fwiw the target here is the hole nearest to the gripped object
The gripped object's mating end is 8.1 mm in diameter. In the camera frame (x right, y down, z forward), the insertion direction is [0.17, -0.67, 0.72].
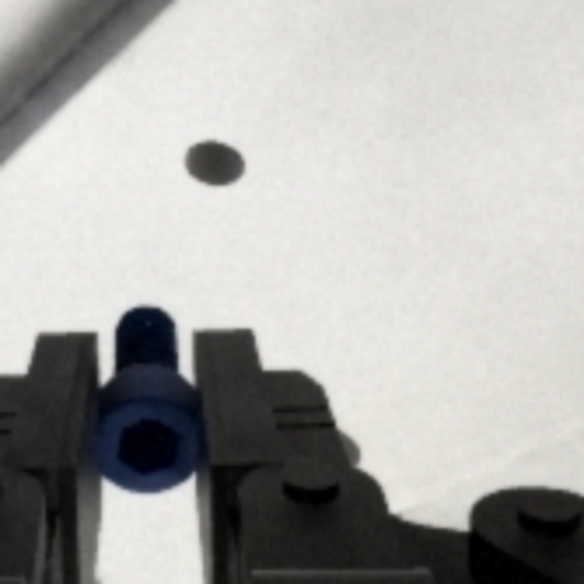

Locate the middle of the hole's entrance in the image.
[213, 164]
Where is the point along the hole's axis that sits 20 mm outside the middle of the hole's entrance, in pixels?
[193, 264]
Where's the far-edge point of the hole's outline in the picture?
[209, 184]
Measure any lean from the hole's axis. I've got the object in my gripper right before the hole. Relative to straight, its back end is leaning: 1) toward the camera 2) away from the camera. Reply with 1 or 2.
1
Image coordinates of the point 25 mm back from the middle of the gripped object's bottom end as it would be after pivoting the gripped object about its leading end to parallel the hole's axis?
[107, 497]
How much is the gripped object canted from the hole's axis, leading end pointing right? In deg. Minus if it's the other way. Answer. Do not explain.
-7
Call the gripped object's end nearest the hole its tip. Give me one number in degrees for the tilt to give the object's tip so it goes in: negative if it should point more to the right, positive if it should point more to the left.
-7°
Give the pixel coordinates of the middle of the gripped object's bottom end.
[145, 332]
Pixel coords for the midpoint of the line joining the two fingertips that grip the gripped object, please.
[147, 436]
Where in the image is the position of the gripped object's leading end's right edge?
[176, 337]
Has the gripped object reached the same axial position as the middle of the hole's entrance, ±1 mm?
no
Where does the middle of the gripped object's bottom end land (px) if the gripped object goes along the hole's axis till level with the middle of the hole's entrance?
[185, 160]
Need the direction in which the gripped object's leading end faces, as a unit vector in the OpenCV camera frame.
[-0.02, -0.32, 0.95]
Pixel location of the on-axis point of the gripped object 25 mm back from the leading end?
[147, 432]
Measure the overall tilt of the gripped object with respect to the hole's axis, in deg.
27°
